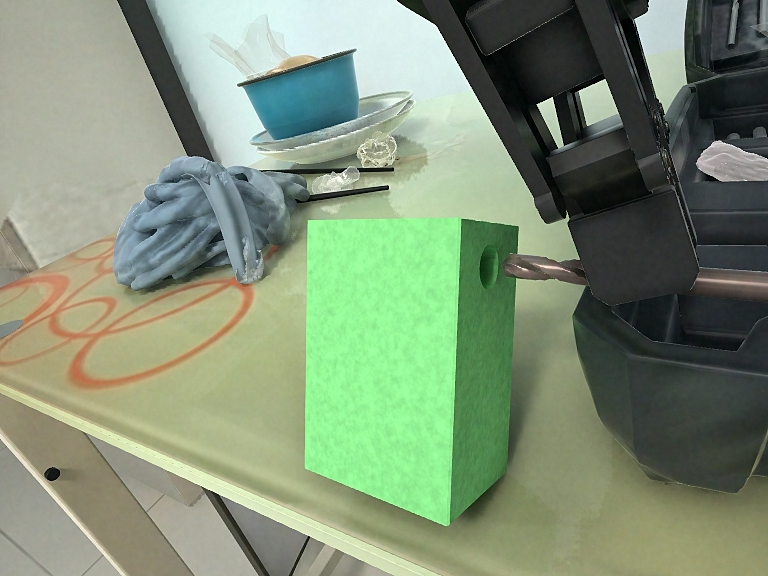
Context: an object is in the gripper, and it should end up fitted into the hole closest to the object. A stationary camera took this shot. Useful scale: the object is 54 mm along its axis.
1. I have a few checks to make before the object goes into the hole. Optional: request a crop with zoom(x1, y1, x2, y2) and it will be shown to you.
zoom(450, 160, 620, 330)
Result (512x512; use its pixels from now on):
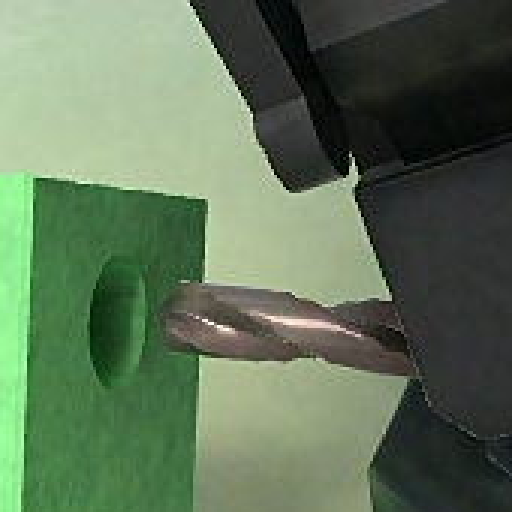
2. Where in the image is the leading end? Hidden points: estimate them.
[152, 317]
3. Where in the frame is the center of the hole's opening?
[118, 321]
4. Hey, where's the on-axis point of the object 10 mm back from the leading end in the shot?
[287, 328]
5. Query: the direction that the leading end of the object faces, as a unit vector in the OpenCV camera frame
[-0.87, -0.11, 0.48]
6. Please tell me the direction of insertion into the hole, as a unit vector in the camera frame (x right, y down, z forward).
[-0.81, -0.07, 0.59]
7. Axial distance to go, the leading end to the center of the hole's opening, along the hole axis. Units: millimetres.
2.5 mm
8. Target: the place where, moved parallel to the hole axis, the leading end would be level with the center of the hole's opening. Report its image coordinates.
[122, 315]
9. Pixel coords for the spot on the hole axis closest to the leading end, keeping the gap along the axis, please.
[149, 323]
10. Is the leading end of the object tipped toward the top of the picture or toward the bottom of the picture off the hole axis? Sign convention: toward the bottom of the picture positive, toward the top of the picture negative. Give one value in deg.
-2.3
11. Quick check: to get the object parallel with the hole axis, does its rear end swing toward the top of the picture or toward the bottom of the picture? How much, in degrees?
2.3 degrees up
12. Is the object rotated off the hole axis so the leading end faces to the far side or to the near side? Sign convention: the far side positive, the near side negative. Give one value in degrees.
-7.3
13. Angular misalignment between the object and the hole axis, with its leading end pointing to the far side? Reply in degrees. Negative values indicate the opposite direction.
-7.3
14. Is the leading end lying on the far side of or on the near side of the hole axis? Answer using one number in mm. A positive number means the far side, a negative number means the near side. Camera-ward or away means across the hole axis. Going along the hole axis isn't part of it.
0.6
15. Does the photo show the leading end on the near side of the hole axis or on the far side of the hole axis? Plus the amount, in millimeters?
0.6 mm to the far side
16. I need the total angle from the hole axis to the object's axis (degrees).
7.7
